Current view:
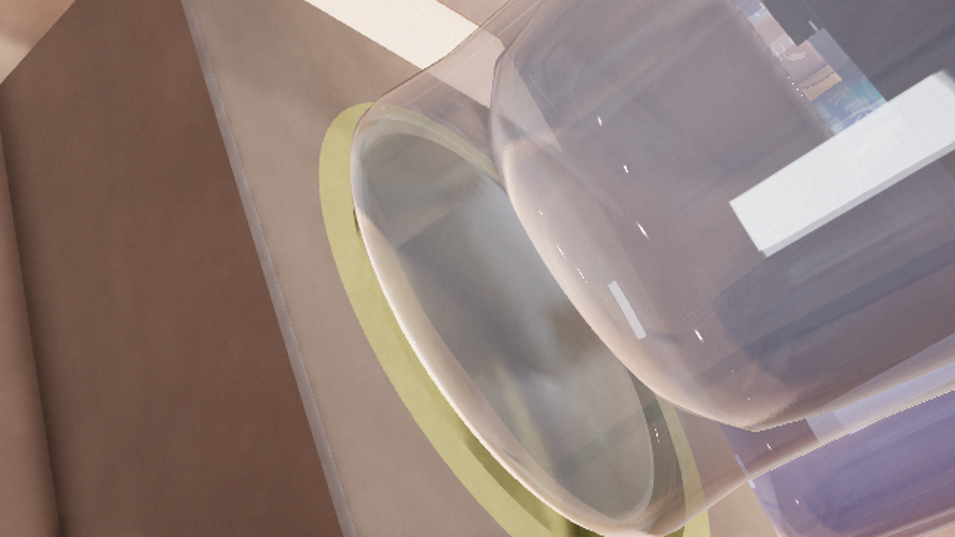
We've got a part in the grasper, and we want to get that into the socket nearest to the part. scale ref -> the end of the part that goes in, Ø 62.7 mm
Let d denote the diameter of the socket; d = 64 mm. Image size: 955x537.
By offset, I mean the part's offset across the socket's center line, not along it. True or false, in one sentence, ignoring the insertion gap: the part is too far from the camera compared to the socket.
False, it is not too far from the camera.
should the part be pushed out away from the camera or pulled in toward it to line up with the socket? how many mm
pushed out away from the camera, 4.0 mm
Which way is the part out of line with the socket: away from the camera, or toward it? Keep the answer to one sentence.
It is out of line toward the camera.
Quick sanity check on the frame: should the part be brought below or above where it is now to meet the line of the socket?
Below
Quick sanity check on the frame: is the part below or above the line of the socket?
Above
